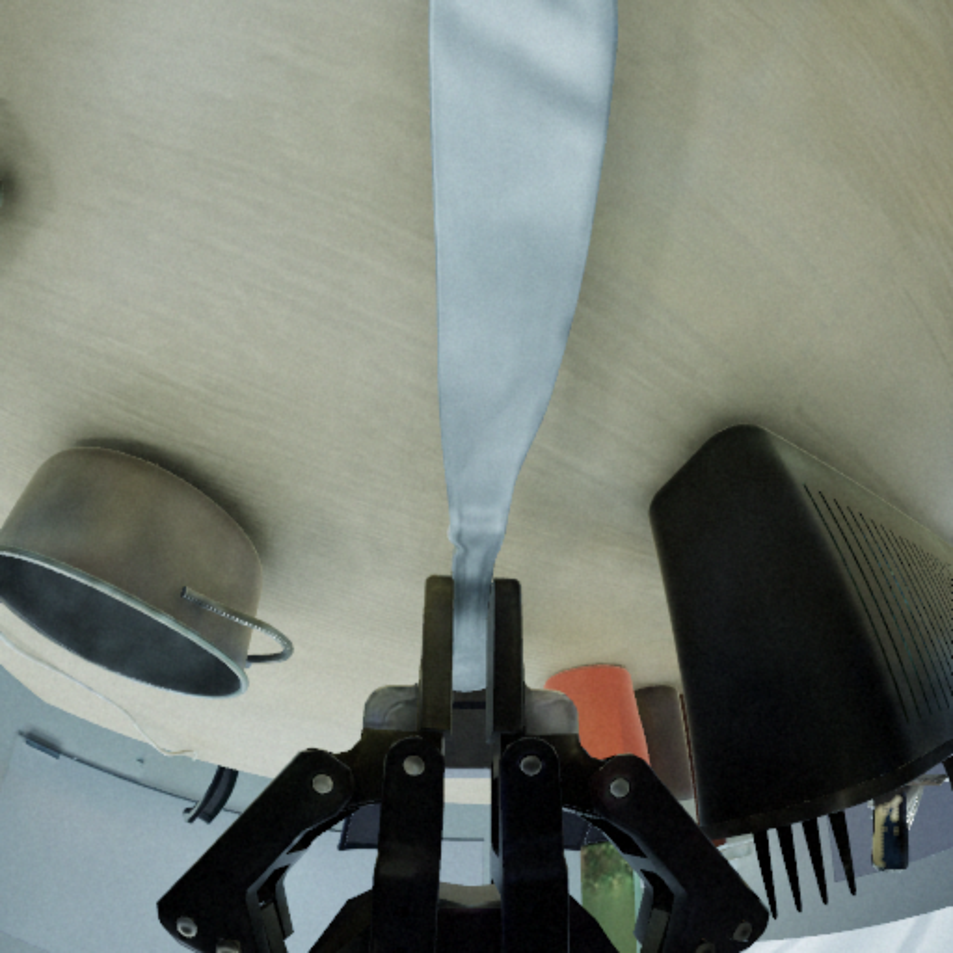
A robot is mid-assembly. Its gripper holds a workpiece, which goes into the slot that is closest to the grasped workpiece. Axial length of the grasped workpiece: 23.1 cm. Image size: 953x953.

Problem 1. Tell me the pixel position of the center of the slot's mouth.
[473, 705]
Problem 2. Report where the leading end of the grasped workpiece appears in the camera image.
[464, 688]
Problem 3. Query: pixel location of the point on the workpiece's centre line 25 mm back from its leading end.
[466, 668]
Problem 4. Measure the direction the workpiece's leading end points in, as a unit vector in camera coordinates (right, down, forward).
[-0.05, 0.67, 0.74]
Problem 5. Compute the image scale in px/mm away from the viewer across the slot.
2.1
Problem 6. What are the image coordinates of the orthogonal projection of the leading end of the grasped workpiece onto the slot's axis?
[477, 690]
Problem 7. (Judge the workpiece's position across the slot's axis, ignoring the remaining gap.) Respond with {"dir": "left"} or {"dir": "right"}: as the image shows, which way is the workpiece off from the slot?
{"dir": "left"}
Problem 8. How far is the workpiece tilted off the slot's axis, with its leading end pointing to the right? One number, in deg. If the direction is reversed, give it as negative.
1.8
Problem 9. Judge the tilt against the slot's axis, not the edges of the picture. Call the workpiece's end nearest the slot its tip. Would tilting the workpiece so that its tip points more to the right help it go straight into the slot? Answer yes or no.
no
